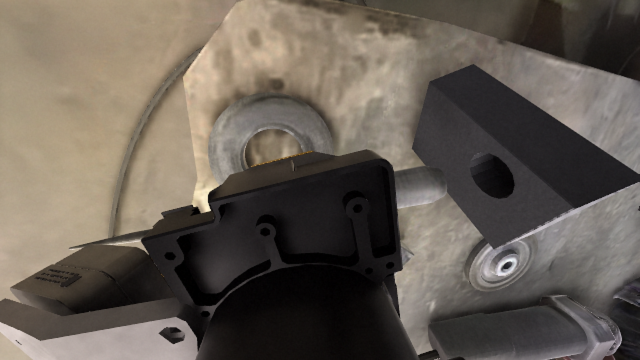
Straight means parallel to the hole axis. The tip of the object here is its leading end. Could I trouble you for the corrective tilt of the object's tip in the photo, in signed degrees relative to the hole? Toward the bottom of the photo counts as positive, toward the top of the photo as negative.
-13°

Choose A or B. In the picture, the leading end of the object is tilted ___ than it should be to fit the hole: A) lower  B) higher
A

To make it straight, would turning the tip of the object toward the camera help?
No

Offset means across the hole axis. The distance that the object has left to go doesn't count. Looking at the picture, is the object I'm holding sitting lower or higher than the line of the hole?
higher

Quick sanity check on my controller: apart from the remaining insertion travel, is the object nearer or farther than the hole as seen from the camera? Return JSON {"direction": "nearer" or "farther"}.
{"direction": "farther"}

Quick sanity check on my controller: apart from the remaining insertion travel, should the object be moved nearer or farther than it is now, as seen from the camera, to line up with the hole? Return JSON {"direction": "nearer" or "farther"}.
{"direction": "nearer"}
